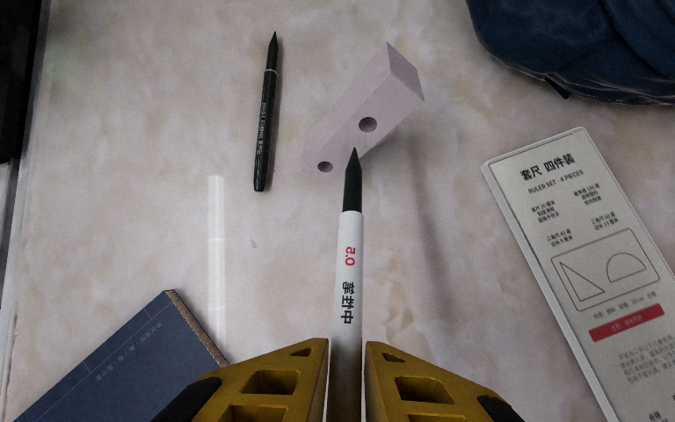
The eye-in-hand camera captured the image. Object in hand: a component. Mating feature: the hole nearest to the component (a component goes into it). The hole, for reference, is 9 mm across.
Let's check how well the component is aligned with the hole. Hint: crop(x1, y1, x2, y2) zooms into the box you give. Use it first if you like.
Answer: crop(280, 70, 400, 190)
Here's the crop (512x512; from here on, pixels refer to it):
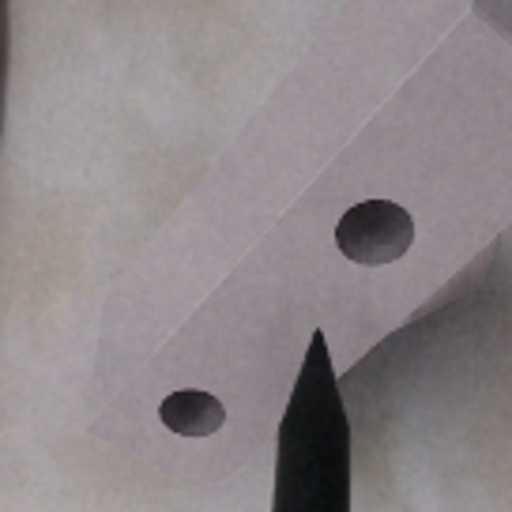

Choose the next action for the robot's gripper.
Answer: Swing the component's rear end 4° to the near side, pivoting on its leading end. Shift the component 6.6 mm right and 6.8 mm to the near side. Then push it straight in.

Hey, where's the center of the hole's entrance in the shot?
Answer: (374,233)

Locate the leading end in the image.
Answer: (318,328)

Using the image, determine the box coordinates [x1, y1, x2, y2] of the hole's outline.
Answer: [334, 199, 414, 266]

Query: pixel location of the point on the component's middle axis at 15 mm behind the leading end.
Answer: (314,429)

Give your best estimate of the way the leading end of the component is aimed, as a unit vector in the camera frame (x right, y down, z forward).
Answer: [0.06, -0.85, 0.53]

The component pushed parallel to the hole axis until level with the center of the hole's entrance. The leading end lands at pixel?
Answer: (318,284)

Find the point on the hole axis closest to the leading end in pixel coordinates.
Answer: (376,277)

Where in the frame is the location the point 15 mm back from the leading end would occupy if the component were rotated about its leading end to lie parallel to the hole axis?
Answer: (318,422)
